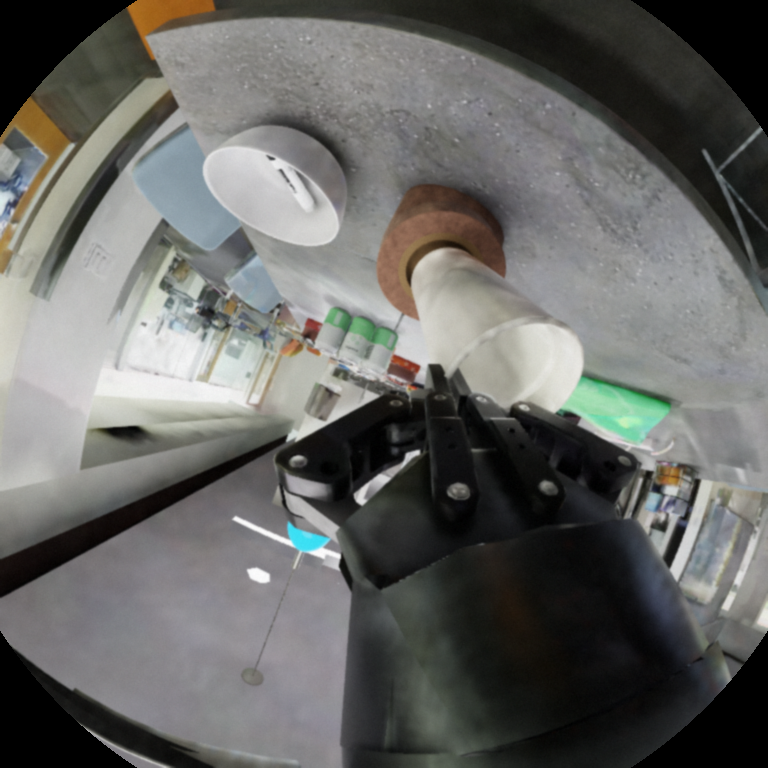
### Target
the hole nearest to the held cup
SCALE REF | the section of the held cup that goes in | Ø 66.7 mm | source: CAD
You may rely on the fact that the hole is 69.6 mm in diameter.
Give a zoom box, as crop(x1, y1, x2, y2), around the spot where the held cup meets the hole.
crop(250, 160, 580, 490)
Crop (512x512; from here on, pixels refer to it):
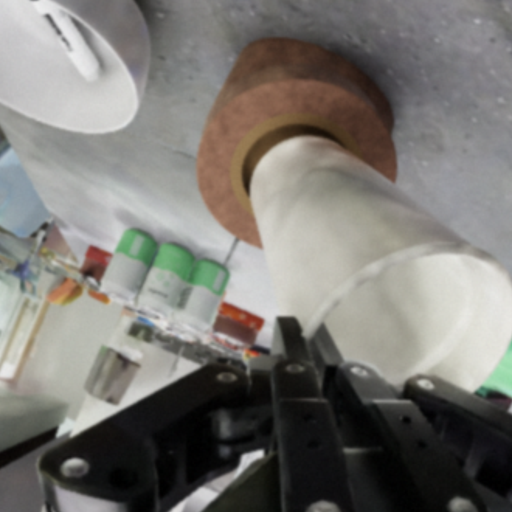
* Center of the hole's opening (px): [297, 175]
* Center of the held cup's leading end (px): [303, 186]
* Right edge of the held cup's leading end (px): [354, 175]
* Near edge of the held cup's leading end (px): [294, 136]
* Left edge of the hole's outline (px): [242, 183]
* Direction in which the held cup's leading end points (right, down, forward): [-0.12, -0.66, 0.74]
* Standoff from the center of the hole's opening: 17.9 mm
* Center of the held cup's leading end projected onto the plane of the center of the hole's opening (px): [301, 172]
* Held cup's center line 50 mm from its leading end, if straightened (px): [311, 235]
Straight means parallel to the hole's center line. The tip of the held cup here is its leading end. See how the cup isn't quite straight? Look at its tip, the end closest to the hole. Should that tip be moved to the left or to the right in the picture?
Right
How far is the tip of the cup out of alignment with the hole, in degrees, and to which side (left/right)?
12 degrees, left
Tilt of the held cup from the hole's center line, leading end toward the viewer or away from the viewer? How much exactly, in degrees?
Away, 4°
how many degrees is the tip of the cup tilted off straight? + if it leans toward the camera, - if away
-4°
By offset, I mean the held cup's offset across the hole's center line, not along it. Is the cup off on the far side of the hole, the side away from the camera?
No
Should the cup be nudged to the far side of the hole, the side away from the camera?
Yes
